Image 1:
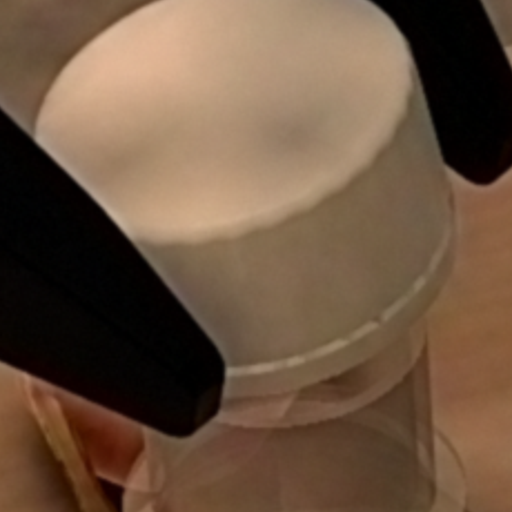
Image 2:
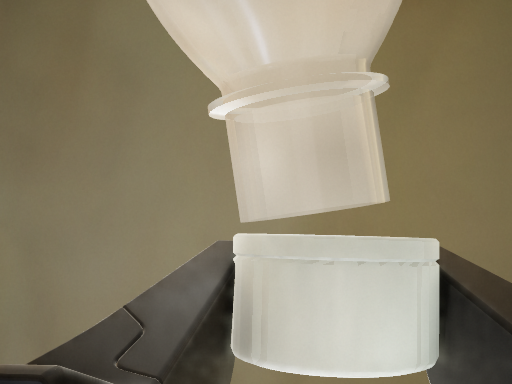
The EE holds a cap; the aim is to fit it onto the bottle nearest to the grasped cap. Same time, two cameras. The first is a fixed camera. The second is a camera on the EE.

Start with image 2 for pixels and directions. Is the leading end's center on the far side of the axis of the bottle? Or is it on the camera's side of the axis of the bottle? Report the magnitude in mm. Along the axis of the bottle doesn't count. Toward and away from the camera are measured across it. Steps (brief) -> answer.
Image 2: leading end at (334, 236), bottle at (314, 211)
Image 1: leading end at (273, 264), bottle at (279, 331)
Let g be the gap along the axis, d the offset away from image 2's camera, and s the offset to the right in image 2
s ≈ 2.6 mm
In image 2 it looks 4.4 mm out along the axis: 1.0 g - 0.02 d = 4.4
In image 1 it looks 0.0 mm across the axis (right is positive): 0.69 d + 0.72 s = 0.0
Solving: g = 4.3 mm, d = -2.7 mm
=> camera's side, 2.7 mm

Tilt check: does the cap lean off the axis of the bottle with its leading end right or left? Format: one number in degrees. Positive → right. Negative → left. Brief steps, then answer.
Leading end at (334, 236)
10 mm back along its center line: (333, 299)
If it were straight, that would be at (343, 298)
The difference has a component of 10.2 px left
At about 6.29 px/mm, that's 10.2 / 6.29 = 1.6 mm
Its rear end leans asin(1.6 / 10) = 9° that way, so its leading end points right
=> 9

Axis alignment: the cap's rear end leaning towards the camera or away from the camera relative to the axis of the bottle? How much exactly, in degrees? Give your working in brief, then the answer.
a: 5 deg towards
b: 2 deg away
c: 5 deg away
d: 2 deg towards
Leading end at (334, 236)
10 mm back along its center line: (333, 299)
If it were straight, that would be at (343, 298)
The difference has a component of 0.8 px towards the camera
At about 1.06 px/mm, that's 0.8 / 1.06 = 0.8 mm
Its rear end leans asin(0.8 / 10) = 5° that way, so its leading end points away from the camera
=> a

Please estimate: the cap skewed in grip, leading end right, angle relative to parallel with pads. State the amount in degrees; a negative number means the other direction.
0
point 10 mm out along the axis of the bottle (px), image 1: (270, 238)
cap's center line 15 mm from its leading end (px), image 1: (230, 133)
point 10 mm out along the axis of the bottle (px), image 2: (323, 271)
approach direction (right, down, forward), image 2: [-0.14, -0.99, 0.02]
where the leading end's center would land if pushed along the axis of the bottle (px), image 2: (330, 209)
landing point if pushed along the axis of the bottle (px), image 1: (277, 303)
